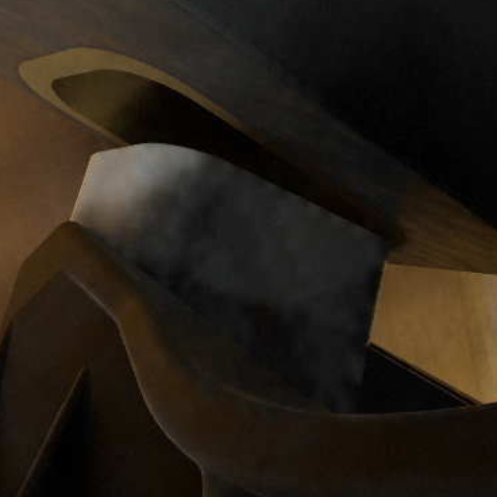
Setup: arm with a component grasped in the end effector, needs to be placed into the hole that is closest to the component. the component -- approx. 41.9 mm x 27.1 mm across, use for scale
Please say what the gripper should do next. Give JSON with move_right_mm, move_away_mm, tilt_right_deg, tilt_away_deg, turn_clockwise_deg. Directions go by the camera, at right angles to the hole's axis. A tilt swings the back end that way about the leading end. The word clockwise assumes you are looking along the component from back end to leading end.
{"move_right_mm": -6.3, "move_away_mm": -2.0, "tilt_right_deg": -8, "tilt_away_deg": 1, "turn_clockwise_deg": -1}

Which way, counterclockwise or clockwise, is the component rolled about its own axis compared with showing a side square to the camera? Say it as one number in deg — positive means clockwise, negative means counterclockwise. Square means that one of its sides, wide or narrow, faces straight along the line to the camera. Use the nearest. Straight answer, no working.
34

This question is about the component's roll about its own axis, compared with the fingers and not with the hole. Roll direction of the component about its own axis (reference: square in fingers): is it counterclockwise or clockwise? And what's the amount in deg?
3° clockwise
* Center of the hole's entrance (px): (213, 159)
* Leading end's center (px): (242, 204)
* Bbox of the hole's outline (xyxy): [51, 69, 373, 232]
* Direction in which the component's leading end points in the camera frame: [0.25, -0.91, 0.33]
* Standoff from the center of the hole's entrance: 3.7 mm
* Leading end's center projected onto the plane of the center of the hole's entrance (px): (252, 180)
